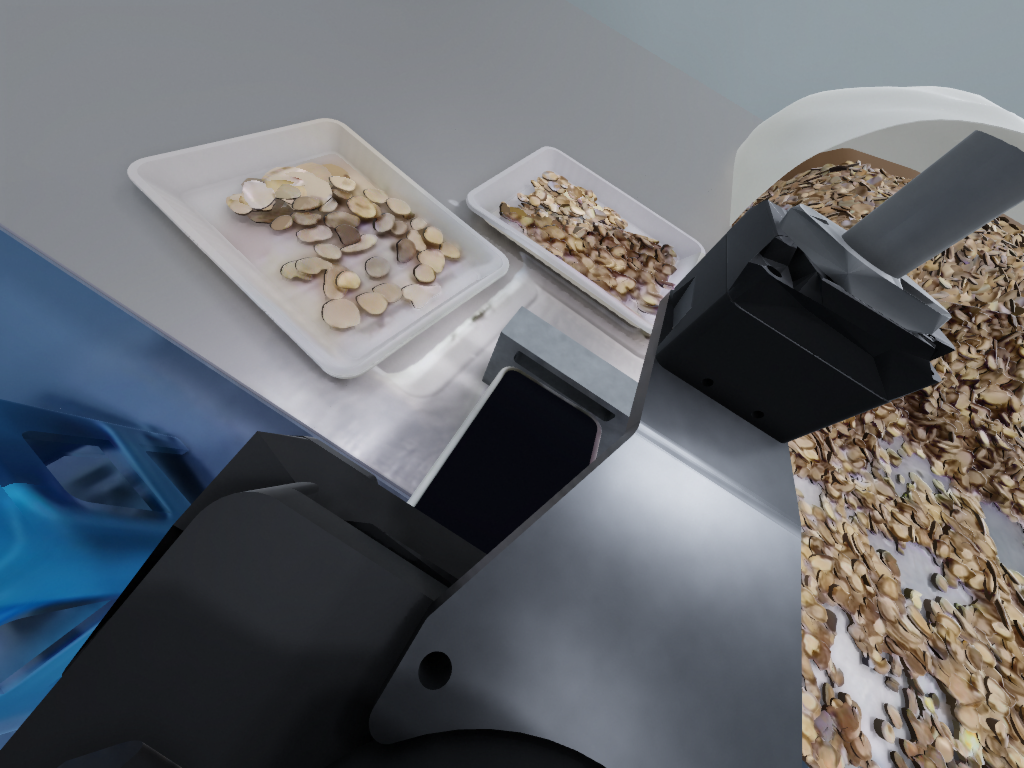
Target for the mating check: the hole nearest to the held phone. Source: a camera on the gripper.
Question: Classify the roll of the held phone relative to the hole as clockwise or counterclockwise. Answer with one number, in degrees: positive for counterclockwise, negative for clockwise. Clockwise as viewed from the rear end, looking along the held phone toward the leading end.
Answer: 0
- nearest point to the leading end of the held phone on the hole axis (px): [556, 397]
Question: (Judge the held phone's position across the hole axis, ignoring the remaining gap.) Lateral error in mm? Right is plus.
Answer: -3.2 mm
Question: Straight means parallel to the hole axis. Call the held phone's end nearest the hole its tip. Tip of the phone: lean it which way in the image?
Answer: Right
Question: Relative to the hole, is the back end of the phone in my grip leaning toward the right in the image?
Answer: Yes
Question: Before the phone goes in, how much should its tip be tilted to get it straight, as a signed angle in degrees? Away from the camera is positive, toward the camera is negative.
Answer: -17°
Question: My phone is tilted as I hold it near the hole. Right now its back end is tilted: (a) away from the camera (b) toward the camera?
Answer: b
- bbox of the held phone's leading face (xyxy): [508, 364, 598, 425]
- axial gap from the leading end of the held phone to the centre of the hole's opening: 10.8 mm
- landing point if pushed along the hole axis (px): [559, 384]
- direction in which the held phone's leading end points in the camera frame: [0.35, -0.57, 0.74]
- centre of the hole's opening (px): [562, 387]
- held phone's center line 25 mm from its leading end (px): [542, 418]
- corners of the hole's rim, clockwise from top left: [517, 349], [616, 415], [606, 422], [512, 360]
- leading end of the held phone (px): [552, 395]
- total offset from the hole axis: 3.2 mm
